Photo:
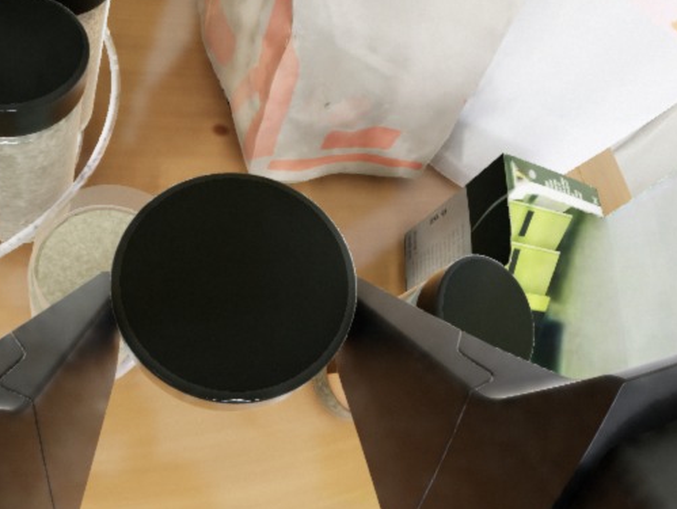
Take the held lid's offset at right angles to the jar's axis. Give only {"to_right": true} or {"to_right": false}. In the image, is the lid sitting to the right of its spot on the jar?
{"to_right": true}
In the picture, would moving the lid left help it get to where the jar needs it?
Yes
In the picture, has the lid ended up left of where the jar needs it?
No
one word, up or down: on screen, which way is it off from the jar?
down
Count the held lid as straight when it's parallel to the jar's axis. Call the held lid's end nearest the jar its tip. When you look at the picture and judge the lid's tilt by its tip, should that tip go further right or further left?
The tip should go further left.
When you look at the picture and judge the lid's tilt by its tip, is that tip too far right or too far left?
The tip is too far right.
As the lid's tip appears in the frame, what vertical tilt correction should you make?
Tip tilted up
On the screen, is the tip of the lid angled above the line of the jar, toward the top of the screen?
No
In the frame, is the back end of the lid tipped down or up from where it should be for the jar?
up
